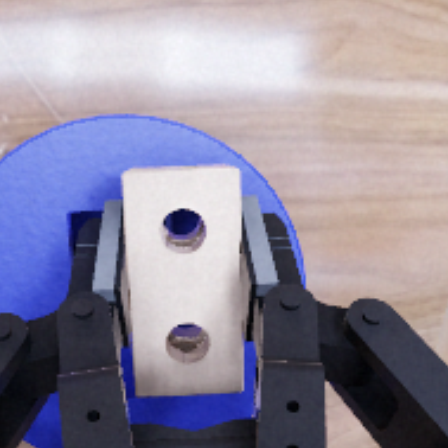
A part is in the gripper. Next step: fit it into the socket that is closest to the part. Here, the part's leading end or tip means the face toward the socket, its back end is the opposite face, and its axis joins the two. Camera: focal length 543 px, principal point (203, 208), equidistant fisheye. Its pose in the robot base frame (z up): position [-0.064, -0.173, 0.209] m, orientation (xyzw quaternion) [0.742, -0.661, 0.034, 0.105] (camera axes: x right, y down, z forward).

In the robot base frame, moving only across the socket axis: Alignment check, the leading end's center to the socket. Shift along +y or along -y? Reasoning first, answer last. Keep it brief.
Move right ≈ -21.8 mm, along [0.46, -0.89, 0.00]
Move farther from the camera ≈ 7.5 mm, along [-0.89, -0.46, 0.00]
y: -21.8 × -0.89 + 7.5 × -0.46 = 16.0 mm
Final answer: +y
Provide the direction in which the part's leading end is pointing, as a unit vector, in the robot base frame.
[0.01, -0.13, -0.99]
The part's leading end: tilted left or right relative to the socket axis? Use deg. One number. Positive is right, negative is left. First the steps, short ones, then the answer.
Leading end at (182, 264)
30 mm back along its center line: (185, 289)
If it were straight, that would be at (200, 289)
The difference has a component of 13.9 px left
At about 3.9 px/mm, that's 13.9 / 3.9 = 3.6 mm
Its back end leans asin(3.6 / 30) = 7° that way, so its leading end points right
Final answer: 7
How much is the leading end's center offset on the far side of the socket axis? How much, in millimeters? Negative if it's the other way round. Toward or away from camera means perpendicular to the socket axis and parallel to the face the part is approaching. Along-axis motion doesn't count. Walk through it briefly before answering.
Leading end at (182, 264), socket at (125, 308)
Gap along the axis ≈ 3.6 mm
Pushed straight in, it lands at (180, 262)
Its miss has a component of 22.8 px closer to the camera
Scale that way ≈ 3.04 px/mm
Offset = 22.8 / 3.04 = 7.5 mm
Final answer: -7.5
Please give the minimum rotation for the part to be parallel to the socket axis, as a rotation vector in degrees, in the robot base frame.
[7, 1, 0]
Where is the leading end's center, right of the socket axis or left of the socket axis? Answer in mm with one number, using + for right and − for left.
21.8
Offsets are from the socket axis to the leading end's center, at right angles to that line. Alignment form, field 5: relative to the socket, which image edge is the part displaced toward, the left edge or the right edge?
Right edge
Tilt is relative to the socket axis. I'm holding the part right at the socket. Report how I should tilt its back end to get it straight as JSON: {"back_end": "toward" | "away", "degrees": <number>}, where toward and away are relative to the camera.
{"back_end": "away", "degrees": 3}
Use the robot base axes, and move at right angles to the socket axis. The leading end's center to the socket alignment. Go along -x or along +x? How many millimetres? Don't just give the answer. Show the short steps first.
Move right ≈ -21.8 mm, along [0.46, -0.89, 0.00]
Move farther from the camera ≈ 7.5 mm, along [-0.89, -0.46, 0.00]
x: -21.8 × 0.46 + 7.5 × -0.89 = -16.7 mm
Final answer: 16.7 mm -x
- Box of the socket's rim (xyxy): [66, 205, 180, 401]
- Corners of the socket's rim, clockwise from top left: (66, 212), (170, 205), (180, 393), (85, 401)
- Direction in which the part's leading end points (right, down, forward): [-0.06, -0.11, 0.99]
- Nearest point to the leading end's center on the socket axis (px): (126, 311)
